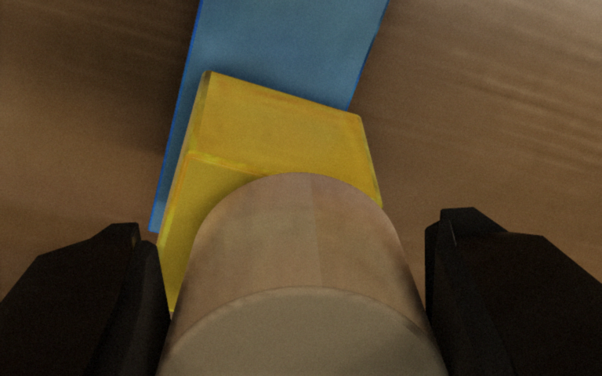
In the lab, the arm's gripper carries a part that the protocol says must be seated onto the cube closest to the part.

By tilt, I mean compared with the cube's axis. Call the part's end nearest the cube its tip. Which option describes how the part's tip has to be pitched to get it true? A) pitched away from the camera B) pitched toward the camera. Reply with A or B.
B

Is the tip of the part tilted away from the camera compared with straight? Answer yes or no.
yes

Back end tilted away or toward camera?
toward

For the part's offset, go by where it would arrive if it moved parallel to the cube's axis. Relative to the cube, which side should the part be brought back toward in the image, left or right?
Left

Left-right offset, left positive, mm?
-6 mm

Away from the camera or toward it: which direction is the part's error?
Toward the camera.
